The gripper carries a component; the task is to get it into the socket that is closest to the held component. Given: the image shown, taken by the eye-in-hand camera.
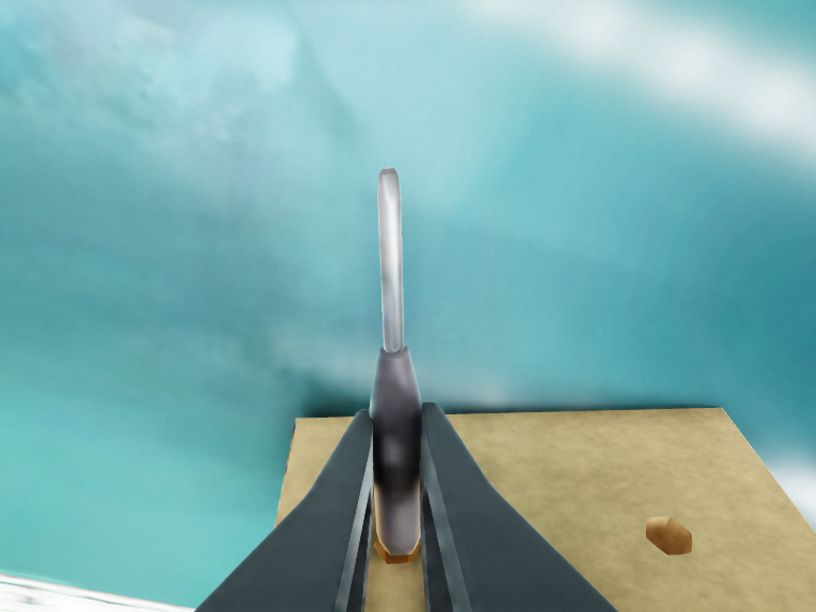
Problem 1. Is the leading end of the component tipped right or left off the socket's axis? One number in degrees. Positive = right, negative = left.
0
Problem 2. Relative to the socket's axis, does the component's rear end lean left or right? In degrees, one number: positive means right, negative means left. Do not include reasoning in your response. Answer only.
0
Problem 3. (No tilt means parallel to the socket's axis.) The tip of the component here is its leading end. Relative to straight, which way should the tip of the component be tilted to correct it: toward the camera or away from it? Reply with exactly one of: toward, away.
away
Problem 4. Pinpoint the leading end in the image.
[399, 542]
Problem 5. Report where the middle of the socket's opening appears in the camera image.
[397, 543]
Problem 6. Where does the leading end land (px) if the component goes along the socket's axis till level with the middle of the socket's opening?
[400, 544]
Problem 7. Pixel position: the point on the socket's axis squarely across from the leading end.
[397, 541]
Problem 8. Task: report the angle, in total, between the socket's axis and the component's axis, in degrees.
4°
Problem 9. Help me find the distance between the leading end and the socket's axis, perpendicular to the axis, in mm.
0.5 mm
